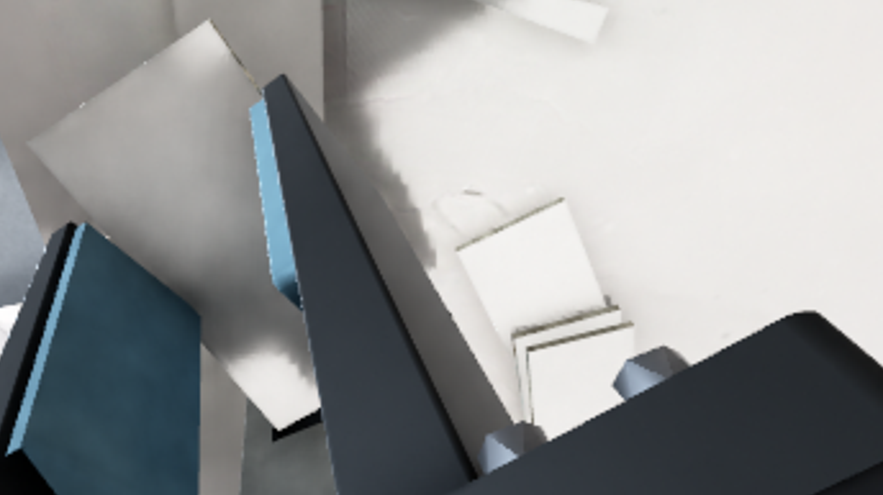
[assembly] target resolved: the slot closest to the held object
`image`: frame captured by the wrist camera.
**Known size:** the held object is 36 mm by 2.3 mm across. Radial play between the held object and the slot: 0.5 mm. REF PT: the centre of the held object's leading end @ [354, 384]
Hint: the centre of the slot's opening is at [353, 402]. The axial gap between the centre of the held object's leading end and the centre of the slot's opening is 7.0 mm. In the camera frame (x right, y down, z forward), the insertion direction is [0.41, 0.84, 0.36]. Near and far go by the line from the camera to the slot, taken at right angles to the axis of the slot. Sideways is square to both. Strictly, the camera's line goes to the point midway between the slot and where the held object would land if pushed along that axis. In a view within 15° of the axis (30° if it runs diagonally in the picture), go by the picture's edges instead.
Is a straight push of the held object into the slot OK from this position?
Not yet. Tilt the held object's tail end 7° right and 5° closer to the camera, pivoting on its leading end. Move the held object 2.1 mm left and 3.6 mm farther from the camera. Then guide it straight in.
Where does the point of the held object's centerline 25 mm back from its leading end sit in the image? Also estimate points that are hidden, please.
[283, 293]
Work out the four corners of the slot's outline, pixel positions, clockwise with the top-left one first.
[272, 429], [434, 363], [438, 375], [271, 442]
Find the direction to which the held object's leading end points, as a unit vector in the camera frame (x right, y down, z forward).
[0.54, 0.79, 0.30]
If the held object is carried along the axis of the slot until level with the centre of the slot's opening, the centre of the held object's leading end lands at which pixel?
[368, 408]
